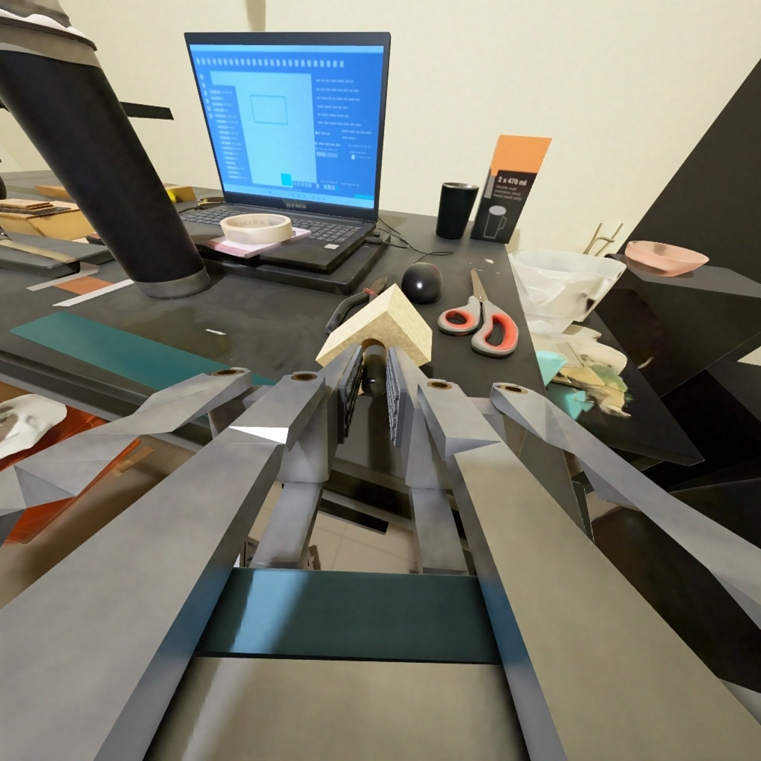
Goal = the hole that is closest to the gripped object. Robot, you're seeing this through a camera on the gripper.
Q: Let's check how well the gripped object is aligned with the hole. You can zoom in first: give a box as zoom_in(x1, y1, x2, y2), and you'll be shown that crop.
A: zoom_in(320, 310, 420, 410)
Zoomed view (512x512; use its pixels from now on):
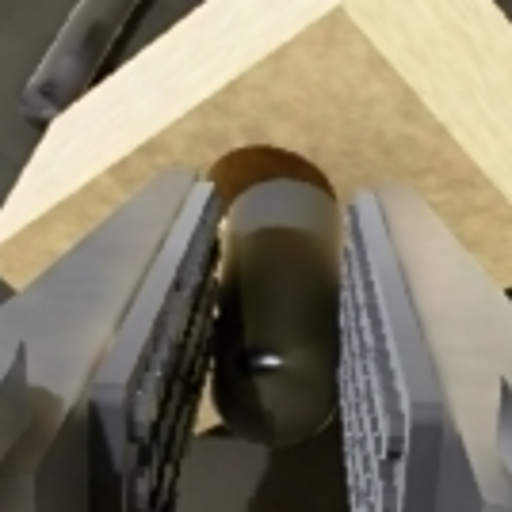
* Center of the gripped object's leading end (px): [285, 229]
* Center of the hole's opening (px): [270, 201]
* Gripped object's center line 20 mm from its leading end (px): [278, 330]
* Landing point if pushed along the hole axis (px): [294, 202]
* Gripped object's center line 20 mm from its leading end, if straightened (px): [251, 338]
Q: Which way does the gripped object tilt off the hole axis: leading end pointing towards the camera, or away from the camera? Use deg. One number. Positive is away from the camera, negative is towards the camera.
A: 7
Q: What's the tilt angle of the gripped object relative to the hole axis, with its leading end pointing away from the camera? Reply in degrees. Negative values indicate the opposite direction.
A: 7
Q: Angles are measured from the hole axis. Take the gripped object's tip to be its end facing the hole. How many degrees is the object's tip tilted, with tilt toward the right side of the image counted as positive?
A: -8°
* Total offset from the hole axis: 3.2 mm
